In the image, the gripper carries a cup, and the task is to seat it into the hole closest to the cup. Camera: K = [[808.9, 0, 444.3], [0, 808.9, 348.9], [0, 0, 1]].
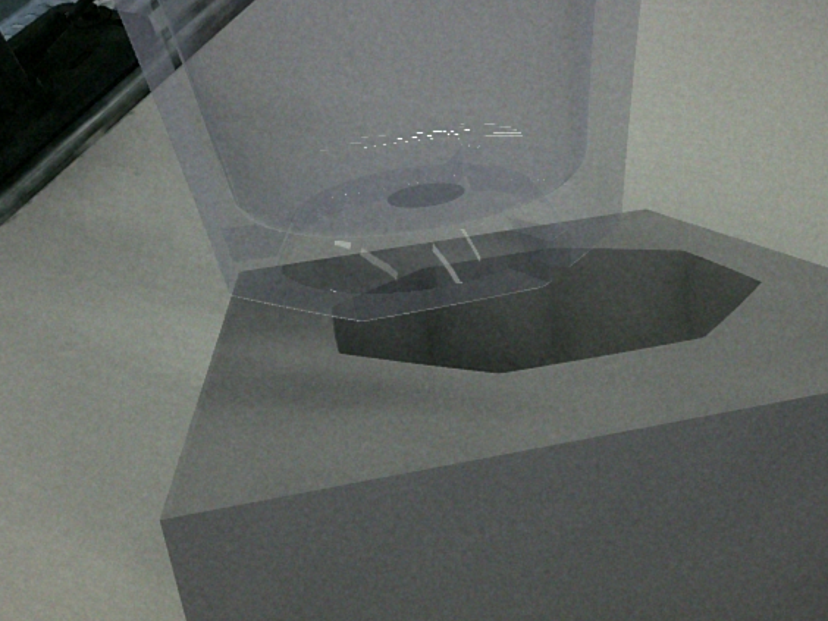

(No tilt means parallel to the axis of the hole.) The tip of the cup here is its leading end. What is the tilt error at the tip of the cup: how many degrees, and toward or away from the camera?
9° away from the camera
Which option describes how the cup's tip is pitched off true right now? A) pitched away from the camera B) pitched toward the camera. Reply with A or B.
A
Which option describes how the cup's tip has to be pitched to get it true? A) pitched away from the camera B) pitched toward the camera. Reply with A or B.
B
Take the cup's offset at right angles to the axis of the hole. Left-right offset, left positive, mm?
18 mm
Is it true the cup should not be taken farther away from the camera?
No
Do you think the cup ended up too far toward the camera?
Yes
